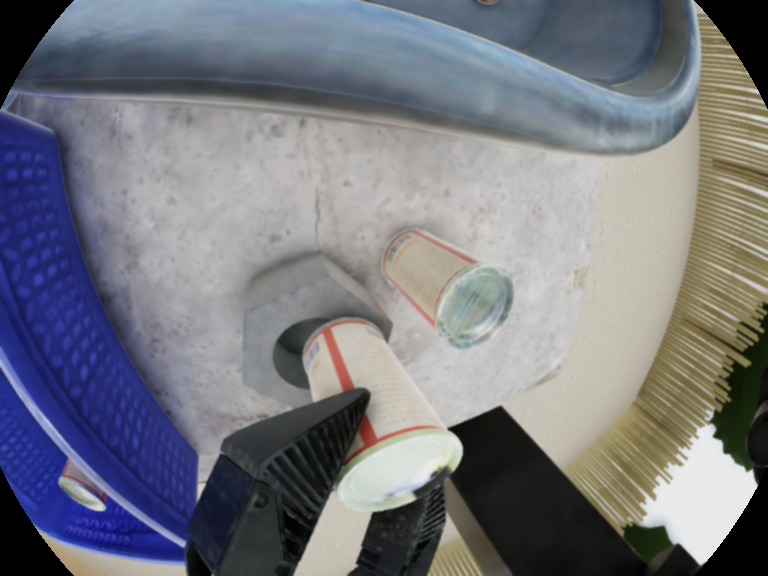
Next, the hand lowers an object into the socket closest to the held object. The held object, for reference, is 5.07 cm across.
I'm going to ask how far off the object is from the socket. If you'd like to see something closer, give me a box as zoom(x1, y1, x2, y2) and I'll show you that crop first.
zoom(190, 280, 450, 540)
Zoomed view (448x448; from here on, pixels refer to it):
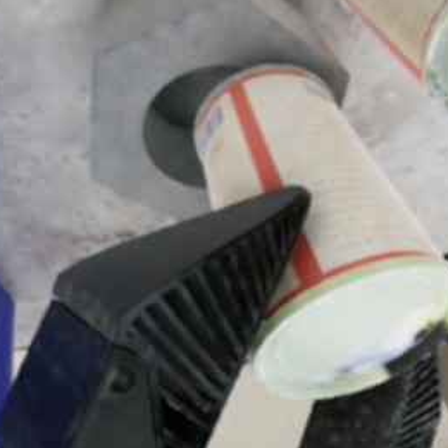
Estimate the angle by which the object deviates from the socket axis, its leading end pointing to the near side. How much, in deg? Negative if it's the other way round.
-1.1
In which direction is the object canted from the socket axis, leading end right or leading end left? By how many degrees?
1.1 degrees left
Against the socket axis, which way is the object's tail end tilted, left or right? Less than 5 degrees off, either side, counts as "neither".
neither
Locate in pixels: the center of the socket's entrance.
(217, 132)
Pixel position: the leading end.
(267, 129)
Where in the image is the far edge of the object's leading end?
(282, 181)
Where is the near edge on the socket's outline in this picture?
(196, 68)
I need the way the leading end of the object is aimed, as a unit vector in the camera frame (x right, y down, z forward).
[-0.34, -0.35, 0.87]
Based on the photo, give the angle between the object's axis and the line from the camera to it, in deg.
36.4
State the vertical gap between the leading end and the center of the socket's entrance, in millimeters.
4.3
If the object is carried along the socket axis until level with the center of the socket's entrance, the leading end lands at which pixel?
(264, 122)
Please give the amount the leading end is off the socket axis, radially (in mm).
16.9
